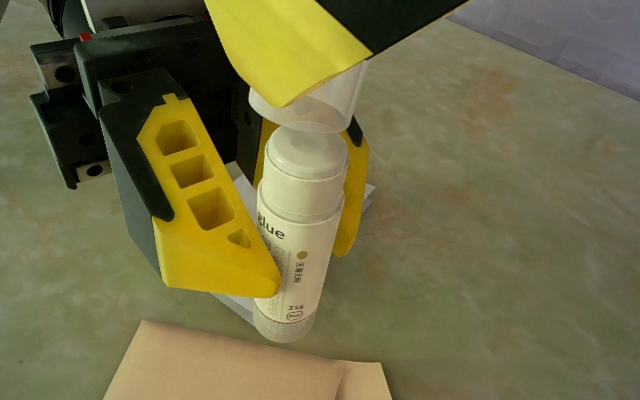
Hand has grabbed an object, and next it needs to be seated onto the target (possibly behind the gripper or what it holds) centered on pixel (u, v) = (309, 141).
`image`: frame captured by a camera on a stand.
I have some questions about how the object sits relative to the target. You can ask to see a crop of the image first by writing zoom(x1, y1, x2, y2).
zoom(200, 40, 380, 220)
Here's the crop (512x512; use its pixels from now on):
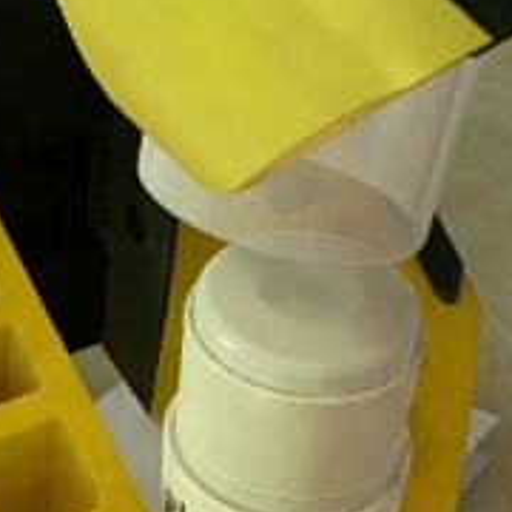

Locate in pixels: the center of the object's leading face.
(284, 200)

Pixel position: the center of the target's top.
(310, 288)

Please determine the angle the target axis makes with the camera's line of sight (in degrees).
51.3 degrees

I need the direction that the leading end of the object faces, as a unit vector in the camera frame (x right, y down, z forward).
[-0.25, 0.81, 0.52]

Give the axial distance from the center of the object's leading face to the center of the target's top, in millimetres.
8 mm

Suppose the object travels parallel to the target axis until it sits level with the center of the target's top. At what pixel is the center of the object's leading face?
(275, 272)

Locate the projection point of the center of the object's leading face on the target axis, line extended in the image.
(320, 217)

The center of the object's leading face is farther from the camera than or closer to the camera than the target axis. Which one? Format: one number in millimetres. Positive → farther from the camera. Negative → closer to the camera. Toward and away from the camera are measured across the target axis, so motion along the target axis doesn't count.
2

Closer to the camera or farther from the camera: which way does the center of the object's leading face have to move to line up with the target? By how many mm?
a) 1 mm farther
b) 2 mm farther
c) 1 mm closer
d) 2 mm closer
d

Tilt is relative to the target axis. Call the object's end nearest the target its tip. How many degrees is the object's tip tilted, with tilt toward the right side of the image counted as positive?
-6.9°

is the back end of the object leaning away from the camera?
yes

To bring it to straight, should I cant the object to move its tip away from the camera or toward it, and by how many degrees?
Tip away from the camera, 14.0°
